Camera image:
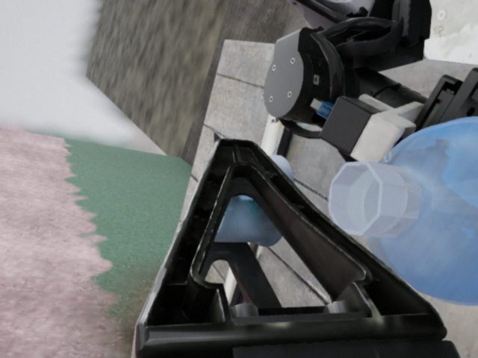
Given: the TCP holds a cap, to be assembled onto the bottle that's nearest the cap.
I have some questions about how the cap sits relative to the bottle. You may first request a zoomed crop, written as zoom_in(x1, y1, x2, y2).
zoom_in(230, 70, 430, 270)
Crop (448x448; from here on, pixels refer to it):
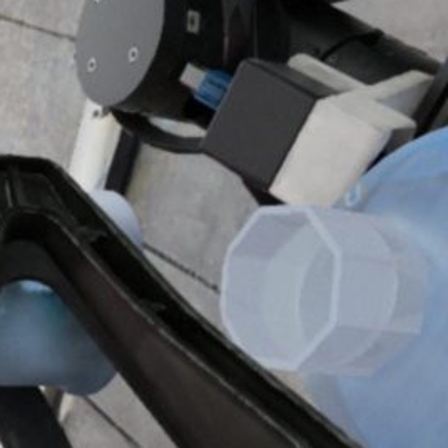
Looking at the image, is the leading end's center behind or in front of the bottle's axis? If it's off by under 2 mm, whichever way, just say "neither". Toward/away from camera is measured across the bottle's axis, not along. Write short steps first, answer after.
Leading end at (91,292), bottle at (276,285)
Gap along the axis ≈ 27.3 mm
Pushed straight on, it lands at (222,309)
Its miss has a component of 49.8 px away from the viewer
Scale that way ≈ 4.14 px/mm
Offset = 49.8 / 4.14 = 12.0 mm
Answer: behind
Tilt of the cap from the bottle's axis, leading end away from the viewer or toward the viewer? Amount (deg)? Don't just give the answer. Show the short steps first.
If it were straight, the cap would be seen about 57° from end-on
It's seen about 65° from end-on
Its back end leans 65 - 57 = 8° away from the viewer, so its leading end points toward the viewer
Answer: toward, 8°
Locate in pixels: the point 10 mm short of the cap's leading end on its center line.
(33,285)
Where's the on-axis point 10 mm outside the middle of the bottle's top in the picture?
(229,277)
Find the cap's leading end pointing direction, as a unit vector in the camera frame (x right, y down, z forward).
[0.93, 0.13, 0.36]
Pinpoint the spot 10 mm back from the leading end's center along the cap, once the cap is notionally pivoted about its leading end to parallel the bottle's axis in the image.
(37,285)
